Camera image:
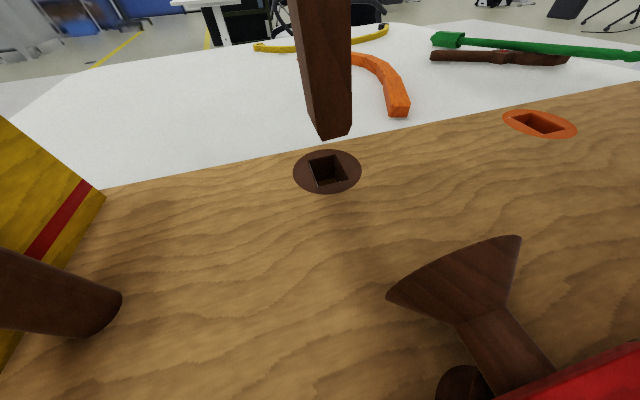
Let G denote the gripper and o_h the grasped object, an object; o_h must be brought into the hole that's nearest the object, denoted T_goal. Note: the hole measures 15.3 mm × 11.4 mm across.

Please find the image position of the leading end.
[329, 129]
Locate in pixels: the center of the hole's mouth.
[326, 169]
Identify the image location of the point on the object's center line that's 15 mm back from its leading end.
[324, 81]
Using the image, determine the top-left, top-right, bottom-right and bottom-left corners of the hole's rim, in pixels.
[308, 160], [335, 155], [347, 178], [317, 185]
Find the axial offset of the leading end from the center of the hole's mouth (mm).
17.3
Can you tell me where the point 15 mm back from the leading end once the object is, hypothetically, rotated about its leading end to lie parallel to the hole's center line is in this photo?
[328, 81]
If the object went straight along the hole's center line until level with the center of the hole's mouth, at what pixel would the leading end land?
[330, 168]
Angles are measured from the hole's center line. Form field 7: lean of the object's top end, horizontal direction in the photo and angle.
Left, 4°
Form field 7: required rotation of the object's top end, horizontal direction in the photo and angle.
Right, 4°
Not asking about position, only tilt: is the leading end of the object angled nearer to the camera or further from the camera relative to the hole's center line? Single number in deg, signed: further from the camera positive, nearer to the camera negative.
0
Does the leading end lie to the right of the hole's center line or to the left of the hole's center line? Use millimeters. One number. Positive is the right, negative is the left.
1.5
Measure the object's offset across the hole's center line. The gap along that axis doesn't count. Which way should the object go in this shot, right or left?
It should go left.
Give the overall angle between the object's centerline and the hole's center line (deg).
4
